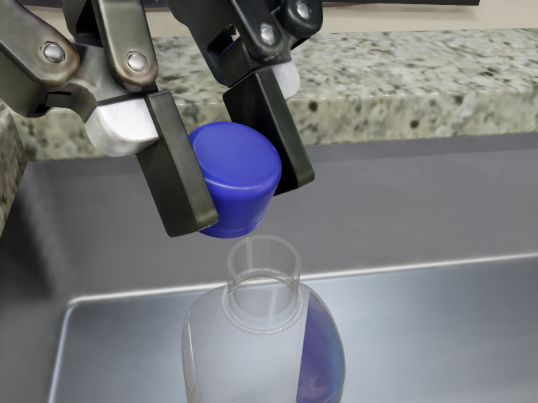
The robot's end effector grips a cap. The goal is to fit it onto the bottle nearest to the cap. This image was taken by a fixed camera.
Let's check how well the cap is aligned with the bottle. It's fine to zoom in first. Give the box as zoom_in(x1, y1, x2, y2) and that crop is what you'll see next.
zoom_in(110, 80, 340, 310)
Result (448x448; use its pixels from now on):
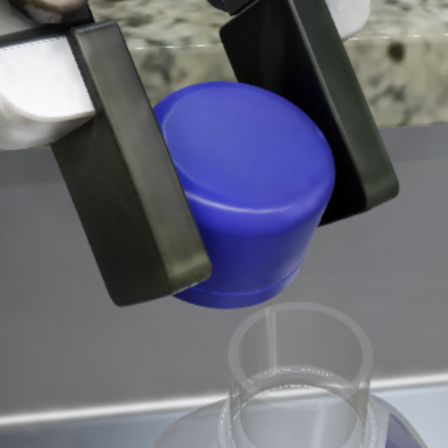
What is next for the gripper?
Swing the cap's back end 12 deg left and 9 deg farther from the camera, pivoting on its leading end. Move the cap 1.46 cm right and 0.69 cm closer to the camera. Then push it straight on.
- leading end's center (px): (214, 235)
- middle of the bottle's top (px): (300, 352)
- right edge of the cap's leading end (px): (302, 247)
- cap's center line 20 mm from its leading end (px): (239, 151)
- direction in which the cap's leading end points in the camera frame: [-0.26, 0.62, 0.74]
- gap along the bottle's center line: 2.12 cm
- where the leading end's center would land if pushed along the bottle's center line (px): (217, 324)
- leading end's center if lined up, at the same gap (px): (304, 263)
